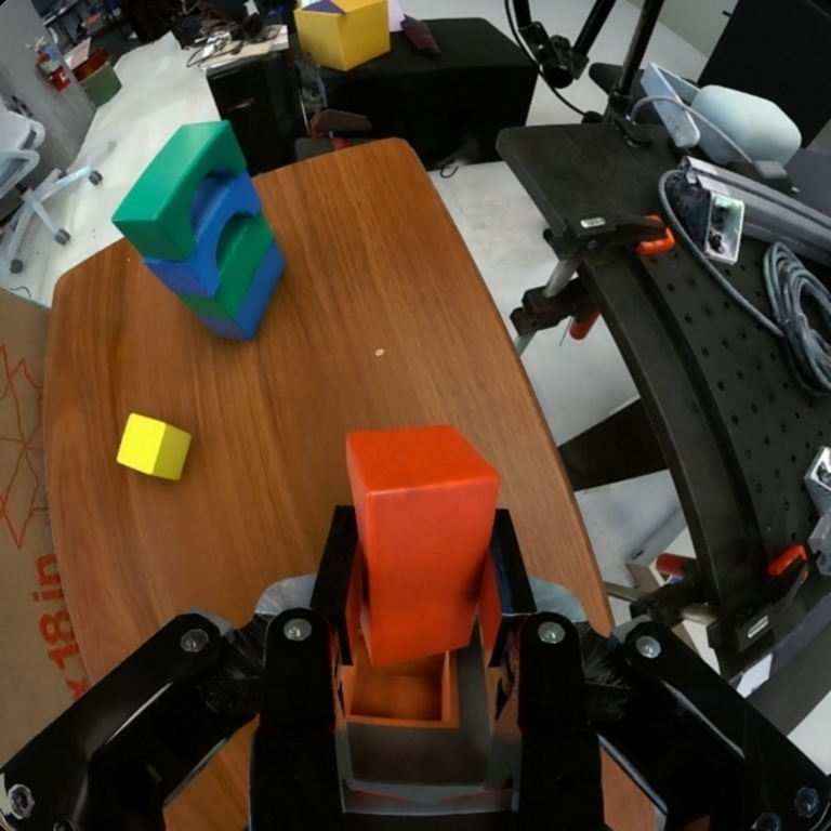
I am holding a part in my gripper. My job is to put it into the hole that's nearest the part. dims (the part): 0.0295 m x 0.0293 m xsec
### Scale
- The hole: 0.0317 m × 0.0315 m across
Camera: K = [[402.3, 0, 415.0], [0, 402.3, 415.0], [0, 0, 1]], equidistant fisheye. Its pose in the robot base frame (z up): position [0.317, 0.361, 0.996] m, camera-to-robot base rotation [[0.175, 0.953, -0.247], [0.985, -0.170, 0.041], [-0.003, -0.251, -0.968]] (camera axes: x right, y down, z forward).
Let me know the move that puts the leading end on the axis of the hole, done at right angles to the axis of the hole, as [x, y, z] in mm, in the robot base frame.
[7.1, -4.1, 11.5]
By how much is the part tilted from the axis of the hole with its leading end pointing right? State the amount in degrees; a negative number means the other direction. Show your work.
Leading end at [408, 622]
50 mm back along its center line: [414, 488]
If it were straight, that would be at [415, 486]
The difference has a component of 0.8 px left
At about 4.15 px/mm, that's 0.8 / 4.15 = 0.2 mm
Its back end leans asin(0.2 / 50) = 0° that way
Answer: 0
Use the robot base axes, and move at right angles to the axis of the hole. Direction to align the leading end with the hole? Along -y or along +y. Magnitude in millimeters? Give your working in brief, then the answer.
Move right ≈ -2.7 mm, along [0.22, 0.98, -0.02]
Move farther from the camera ≈ -13.8 mm, along [-0.55, 0.11, -0.83]
y: -2.7 × 0.98 + -13.8 × 0.11 = -4.2 mm
Answer: -y, 4.2 mm
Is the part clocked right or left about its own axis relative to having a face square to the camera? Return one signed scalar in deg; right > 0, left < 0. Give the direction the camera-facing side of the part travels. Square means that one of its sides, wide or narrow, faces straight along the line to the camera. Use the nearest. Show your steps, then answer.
Across its leading end, its midline runs from [362, 630] to [452, 613]
Square to the camera, that would run from [361, 619] to [455, 623]
So it's rolled about 18° right
Answer: +18
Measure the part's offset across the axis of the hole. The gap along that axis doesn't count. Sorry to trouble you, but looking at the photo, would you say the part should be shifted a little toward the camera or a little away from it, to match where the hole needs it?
toward
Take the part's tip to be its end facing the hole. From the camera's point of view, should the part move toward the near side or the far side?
Toward the near side.
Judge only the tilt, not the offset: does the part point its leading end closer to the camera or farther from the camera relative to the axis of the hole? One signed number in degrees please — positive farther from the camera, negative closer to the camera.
+1
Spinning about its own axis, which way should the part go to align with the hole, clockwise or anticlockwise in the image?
It should go clockwise.
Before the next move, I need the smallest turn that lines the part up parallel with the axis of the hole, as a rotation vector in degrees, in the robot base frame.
[0, -1, 0]
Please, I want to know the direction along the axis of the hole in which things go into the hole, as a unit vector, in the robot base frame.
[0.80, -0.19, -0.56]
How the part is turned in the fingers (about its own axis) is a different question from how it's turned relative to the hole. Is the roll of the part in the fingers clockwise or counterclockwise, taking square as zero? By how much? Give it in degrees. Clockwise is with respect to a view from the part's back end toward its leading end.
counterclockwise, 17°
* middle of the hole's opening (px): [397, 675]
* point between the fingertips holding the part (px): [421, 532]
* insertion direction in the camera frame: [-0.04, 0.94, 0.34]
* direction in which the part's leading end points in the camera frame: [-0.04, 0.93, 0.36]
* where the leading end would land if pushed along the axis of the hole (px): [407, 642]
